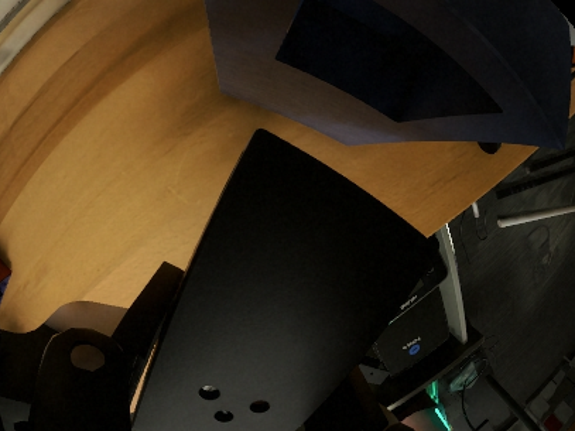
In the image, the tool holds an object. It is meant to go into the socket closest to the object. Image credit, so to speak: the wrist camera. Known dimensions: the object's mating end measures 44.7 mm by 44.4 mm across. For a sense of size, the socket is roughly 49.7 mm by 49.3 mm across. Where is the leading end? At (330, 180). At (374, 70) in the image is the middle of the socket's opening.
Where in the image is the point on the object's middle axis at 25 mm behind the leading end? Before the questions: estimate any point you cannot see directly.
(282, 263)

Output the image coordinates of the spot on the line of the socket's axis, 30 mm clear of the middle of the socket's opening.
(336, 166)

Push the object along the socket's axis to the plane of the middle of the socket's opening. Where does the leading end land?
(375, 69)

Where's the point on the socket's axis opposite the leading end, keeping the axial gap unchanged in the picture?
(330, 180)

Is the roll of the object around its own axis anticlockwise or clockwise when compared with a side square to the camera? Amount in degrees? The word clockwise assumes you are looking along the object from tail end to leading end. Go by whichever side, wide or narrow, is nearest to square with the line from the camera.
19° clockwise

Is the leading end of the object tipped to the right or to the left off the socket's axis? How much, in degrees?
7° right

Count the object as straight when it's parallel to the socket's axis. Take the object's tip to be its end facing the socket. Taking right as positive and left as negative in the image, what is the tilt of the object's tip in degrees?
7°
